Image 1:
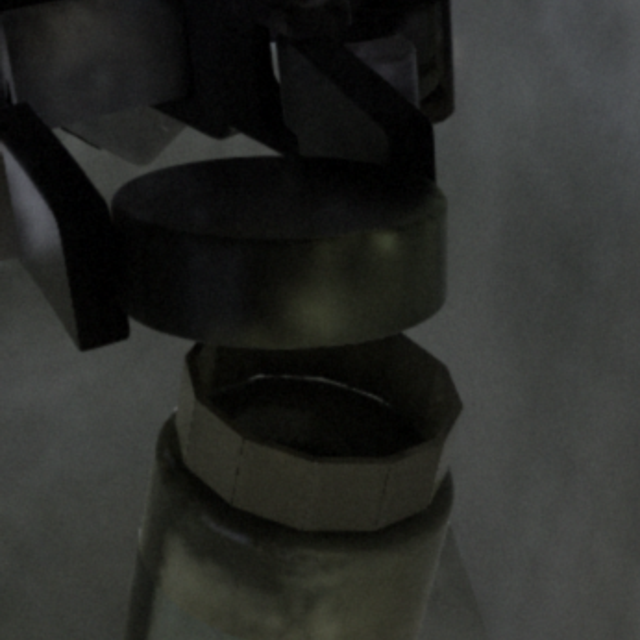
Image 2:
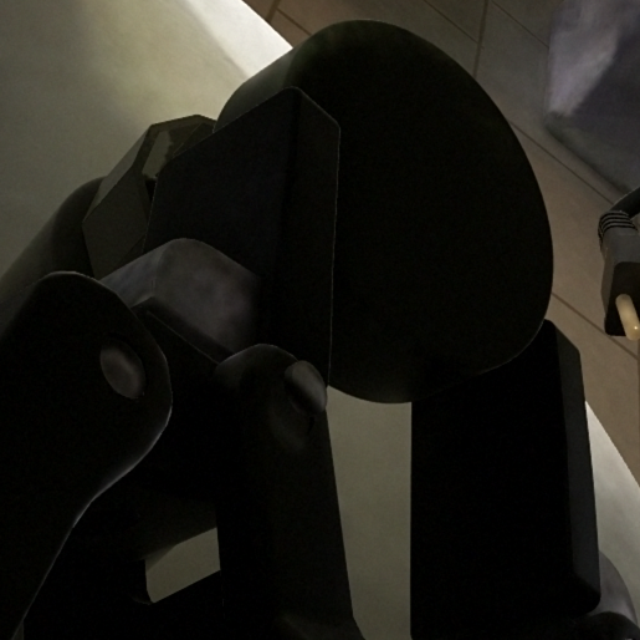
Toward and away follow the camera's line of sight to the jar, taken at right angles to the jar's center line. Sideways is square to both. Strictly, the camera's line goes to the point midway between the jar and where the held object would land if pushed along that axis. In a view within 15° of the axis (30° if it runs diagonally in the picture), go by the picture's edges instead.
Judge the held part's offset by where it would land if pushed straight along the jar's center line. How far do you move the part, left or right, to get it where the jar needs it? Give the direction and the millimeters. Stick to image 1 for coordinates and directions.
7.8 mm right
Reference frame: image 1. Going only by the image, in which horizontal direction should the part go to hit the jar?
Rightward
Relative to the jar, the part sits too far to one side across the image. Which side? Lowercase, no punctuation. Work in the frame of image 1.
left
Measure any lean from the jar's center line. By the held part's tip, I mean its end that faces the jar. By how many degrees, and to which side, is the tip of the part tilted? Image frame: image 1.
11° to the right
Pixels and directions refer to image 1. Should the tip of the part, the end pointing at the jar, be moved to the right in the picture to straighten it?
No
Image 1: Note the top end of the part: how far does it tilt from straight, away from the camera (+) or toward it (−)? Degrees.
12°
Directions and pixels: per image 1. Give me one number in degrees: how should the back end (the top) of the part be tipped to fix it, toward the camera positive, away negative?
+12°
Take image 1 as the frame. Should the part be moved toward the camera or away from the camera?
toward the camera
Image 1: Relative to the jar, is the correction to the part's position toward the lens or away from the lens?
Toward the lens
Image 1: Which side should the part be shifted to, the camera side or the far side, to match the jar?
The camera side, 2.8 mm.
